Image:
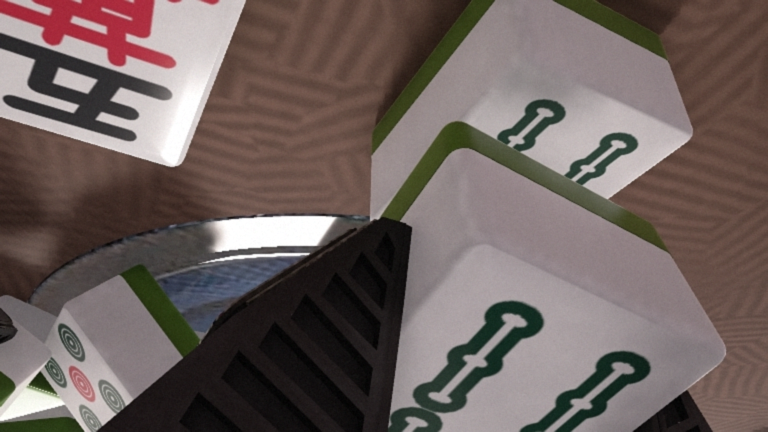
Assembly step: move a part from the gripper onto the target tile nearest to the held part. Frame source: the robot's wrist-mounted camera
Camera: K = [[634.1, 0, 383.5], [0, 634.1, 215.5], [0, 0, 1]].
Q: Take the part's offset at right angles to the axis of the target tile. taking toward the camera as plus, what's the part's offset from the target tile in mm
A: +5.2 mm

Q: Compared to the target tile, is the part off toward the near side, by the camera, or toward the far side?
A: Toward the near side, 5.2 mm.

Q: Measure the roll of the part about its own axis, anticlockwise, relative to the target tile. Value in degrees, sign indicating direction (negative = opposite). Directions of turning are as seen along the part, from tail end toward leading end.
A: -2

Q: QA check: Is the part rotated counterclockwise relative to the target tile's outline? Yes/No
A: No

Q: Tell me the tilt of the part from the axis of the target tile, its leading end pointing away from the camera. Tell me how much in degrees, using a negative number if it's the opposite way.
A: 19

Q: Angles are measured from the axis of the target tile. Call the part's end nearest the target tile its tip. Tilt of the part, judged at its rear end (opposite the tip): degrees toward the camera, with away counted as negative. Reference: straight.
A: 19°

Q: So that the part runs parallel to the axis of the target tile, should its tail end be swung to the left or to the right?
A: left

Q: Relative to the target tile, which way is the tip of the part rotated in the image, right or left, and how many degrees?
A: Left, 5 degrees

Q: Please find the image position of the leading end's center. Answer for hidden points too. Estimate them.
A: [457, 290]

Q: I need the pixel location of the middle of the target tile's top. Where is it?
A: [516, 186]

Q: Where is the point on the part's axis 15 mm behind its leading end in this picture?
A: [470, 365]

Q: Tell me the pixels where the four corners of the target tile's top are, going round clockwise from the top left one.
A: [525, 52], [702, 136], [511, 272], [364, 227]

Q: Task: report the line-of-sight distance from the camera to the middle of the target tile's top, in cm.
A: 11.6 cm

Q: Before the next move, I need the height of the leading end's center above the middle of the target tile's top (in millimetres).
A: 22.7

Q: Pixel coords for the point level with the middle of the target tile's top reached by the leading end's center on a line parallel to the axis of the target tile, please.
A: [450, 175]

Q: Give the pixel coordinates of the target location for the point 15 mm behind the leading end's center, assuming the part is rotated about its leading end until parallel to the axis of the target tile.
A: [463, 384]

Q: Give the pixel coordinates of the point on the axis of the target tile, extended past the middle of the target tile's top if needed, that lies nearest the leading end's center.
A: [532, 300]

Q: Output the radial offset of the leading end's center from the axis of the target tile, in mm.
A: 12.4
